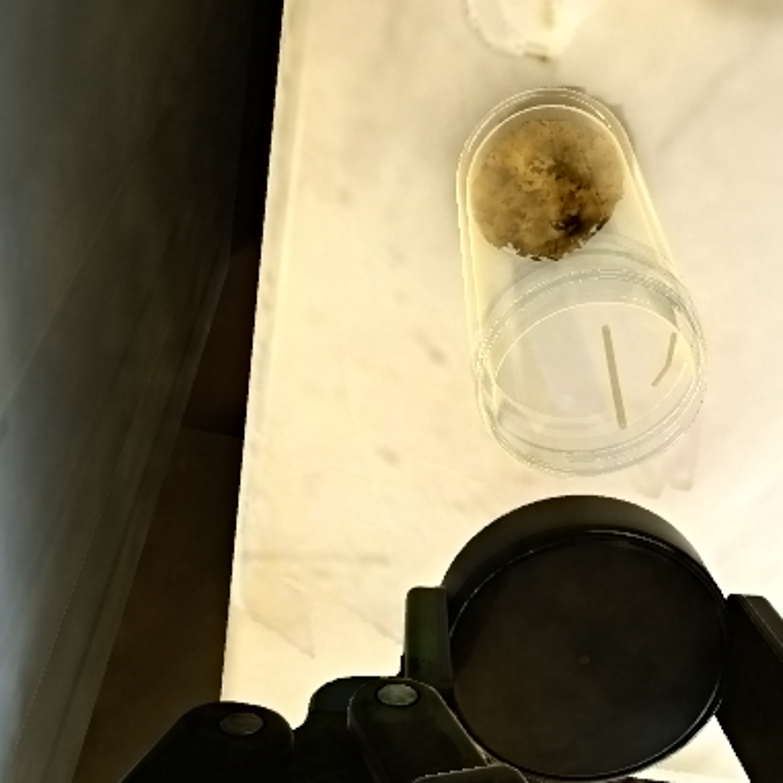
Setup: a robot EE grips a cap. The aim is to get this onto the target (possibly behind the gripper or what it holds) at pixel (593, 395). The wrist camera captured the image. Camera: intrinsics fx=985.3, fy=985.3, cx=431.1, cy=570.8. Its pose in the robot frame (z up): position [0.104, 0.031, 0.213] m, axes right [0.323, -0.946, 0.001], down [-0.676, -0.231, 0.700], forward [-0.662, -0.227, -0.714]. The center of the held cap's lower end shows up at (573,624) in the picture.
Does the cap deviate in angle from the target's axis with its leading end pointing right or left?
Left
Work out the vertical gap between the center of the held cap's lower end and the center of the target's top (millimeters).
43.9 mm
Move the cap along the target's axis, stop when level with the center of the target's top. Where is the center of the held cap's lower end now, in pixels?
(551,470)
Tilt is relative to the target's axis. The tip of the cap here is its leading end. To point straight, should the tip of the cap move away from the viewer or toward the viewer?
toward
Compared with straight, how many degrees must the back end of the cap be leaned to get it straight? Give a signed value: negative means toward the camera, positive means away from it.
+18°
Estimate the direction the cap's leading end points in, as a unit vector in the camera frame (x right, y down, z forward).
[-0.01, -0.43, 0.90]
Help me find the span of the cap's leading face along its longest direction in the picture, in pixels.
283 px
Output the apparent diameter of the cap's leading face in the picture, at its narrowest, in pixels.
243 px
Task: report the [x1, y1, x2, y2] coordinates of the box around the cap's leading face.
[432, 493, 713, 740]
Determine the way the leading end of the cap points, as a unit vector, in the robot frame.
[-0.31, -0.09, -0.95]
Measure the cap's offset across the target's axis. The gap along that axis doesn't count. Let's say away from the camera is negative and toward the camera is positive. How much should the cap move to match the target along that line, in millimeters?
+16.5 mm
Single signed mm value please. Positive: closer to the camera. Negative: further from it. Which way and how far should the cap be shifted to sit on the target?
16.5
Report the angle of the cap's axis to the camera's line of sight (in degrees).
30 degrees
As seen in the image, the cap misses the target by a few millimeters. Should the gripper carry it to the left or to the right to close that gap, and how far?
To the right, 10.8 mm
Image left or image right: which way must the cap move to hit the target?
Image right
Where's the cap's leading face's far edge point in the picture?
(597,737)
